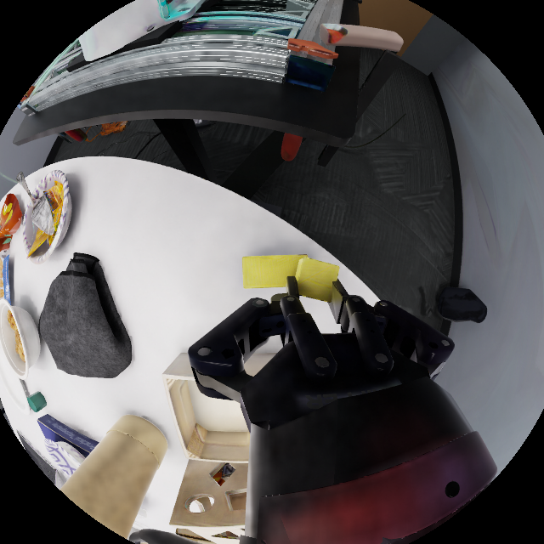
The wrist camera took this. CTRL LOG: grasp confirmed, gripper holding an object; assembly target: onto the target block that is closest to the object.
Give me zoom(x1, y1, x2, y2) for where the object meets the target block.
zoom(150, 180, 400, 430)
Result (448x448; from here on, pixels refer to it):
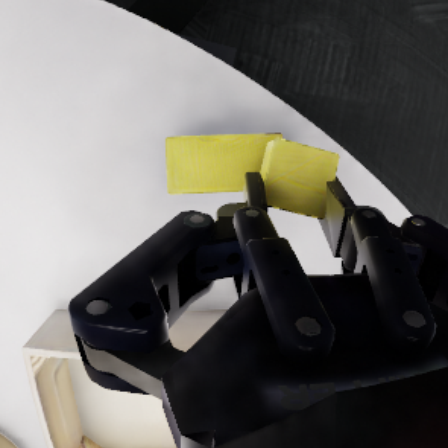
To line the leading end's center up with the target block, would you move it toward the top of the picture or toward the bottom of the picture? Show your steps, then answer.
Leading end at (289, 177), target block at (226, 163)
Gap along the axis ≈ 2.7 mm
Pushed straight on, it lands at (288, 177)
Its miss has a component of 14.2 px toward the bottom of the picture
Scale that way ≈ 2.01 px/mm
Offset = 14.2 / 2.01 = 7.1 mm
So: up
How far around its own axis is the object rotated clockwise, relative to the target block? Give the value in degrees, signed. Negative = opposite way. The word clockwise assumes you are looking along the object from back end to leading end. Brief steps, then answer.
Across its leading end, its midline runs from (282, 206) to (296, 148)
Matched to the target block, that would run from (290, 207) to (288, 147)
So it's rolled about 16° clockwise
So: +16
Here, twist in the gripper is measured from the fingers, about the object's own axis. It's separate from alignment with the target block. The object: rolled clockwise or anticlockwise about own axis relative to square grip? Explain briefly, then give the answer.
Across its leading end, its midline runs from (282, 206) to (296, 148)
Square in the fingers, that would run from (288, 207) to (290, 147)
So it's rolled about 12° clockwise
So: clockwise
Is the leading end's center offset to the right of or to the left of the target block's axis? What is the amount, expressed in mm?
31.5 mm right
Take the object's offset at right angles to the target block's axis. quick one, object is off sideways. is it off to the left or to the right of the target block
to the right
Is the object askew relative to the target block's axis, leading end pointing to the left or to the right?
right
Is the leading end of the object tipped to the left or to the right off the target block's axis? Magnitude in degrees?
5° right
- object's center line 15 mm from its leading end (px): (295, 178)
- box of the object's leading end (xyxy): [253, 141, 324, 213]
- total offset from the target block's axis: 32.3 mm
